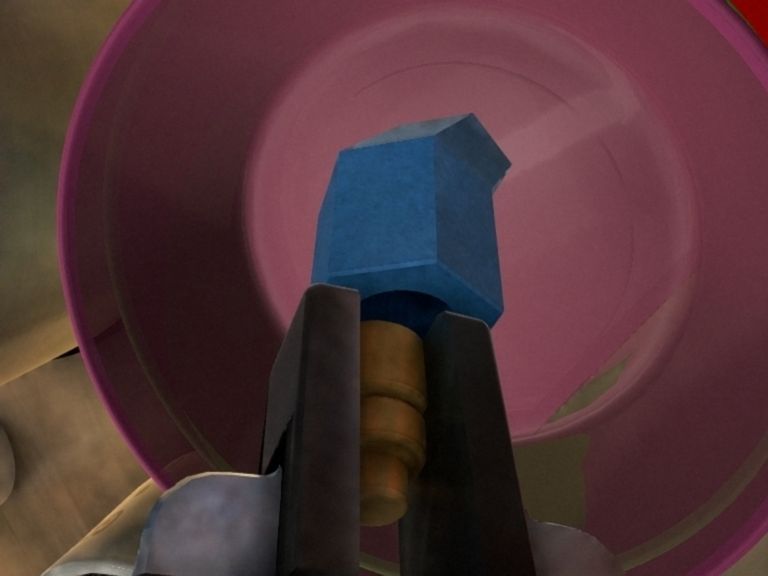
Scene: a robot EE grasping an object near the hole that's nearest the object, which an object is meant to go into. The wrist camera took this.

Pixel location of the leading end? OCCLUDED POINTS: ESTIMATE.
[374, 356]

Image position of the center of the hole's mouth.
[401, 325]

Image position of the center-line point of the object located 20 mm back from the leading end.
[373, 479]

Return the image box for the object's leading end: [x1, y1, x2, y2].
[320, 318, 427, 390]

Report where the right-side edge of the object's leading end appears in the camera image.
[428, 356]

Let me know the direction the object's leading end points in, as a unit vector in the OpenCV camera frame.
[-0.01, -0.68, 0.73]

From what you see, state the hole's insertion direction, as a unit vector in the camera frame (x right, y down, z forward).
[0.02, -0.78, 0.63]

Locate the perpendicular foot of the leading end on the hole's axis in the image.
[401, 356]

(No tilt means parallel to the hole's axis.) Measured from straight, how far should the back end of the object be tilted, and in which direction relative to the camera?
8°, away from the camera
